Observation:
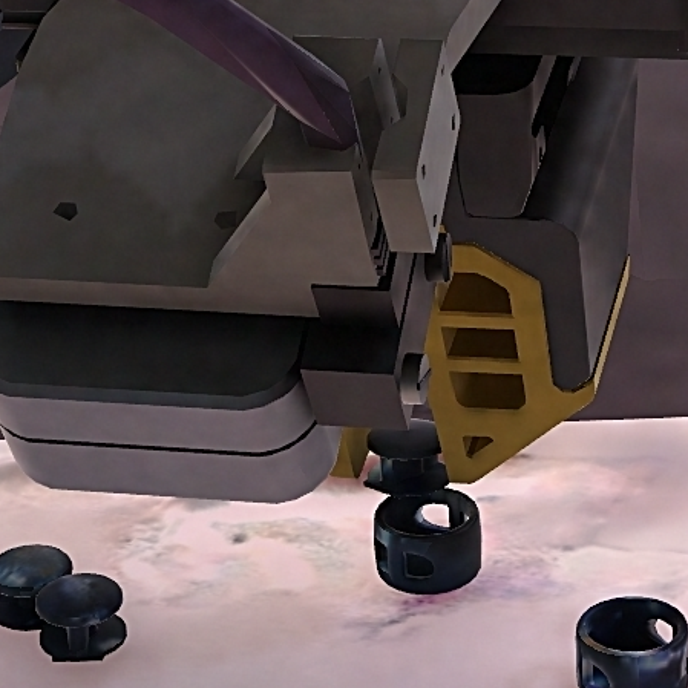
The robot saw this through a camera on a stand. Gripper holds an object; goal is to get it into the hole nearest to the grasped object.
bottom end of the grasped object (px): (409, 479)
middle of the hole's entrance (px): (426, 511)
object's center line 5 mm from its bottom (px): (408, 450)
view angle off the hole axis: 59°
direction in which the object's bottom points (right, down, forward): [0.02, 0.94, 0.34]
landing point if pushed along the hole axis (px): (410, 487)
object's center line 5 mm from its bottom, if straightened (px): (408, 451)
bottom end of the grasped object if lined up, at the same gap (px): (426, 503)

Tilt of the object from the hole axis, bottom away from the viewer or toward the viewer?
toward

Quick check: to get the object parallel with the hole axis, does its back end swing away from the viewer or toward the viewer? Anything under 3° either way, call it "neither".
toward

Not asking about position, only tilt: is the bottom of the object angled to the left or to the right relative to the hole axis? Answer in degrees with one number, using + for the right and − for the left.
-1

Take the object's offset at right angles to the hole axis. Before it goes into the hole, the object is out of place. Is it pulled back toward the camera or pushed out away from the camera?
Pushed out

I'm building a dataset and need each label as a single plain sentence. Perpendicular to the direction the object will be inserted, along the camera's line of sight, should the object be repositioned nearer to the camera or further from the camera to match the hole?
It should be repositioned nearer to the camera.
